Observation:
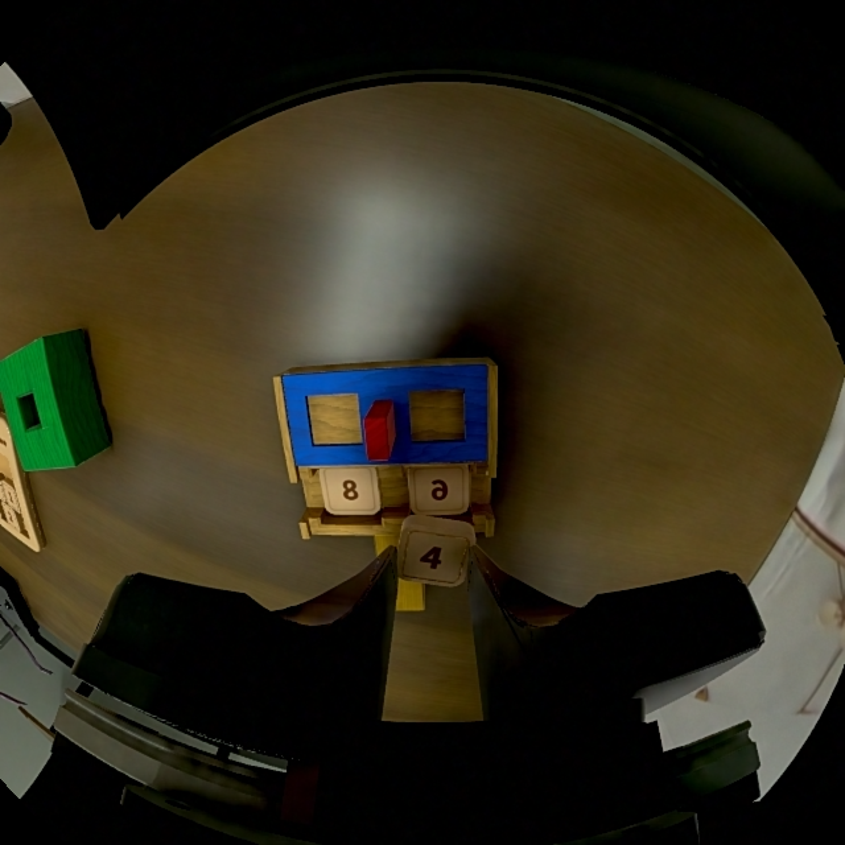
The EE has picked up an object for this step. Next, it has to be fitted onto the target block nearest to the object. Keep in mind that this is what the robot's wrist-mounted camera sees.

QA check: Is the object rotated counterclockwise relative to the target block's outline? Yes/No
No
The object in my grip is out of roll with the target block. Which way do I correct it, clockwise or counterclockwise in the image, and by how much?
Counterclockwise, by 13°.
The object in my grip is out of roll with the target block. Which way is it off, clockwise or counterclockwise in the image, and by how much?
Clockwise, by 13°.
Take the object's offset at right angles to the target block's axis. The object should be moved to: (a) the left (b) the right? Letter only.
b
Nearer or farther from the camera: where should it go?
nearer
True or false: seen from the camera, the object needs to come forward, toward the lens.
True
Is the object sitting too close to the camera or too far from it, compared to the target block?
Too far
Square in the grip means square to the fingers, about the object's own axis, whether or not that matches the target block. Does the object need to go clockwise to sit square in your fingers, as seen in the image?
No
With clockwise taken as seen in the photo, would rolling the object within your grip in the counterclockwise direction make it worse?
No
